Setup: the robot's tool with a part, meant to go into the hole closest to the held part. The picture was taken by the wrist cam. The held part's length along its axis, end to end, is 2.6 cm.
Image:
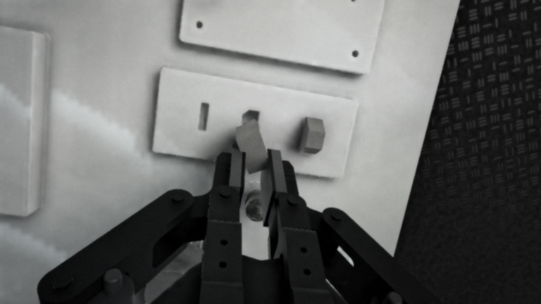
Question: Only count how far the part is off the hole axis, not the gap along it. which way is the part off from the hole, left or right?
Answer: right
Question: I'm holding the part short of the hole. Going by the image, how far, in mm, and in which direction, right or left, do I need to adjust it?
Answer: 1.7 mm, left
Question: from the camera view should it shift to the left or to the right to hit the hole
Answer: to the left
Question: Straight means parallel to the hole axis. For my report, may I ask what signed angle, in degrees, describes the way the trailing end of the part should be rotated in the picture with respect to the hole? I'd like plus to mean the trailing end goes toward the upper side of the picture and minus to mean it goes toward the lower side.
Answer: +12.7°
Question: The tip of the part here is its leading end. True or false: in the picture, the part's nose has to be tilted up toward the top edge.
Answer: False
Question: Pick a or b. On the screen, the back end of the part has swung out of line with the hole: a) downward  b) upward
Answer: a
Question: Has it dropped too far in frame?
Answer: Yes
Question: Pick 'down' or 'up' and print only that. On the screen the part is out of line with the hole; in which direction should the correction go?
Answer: up
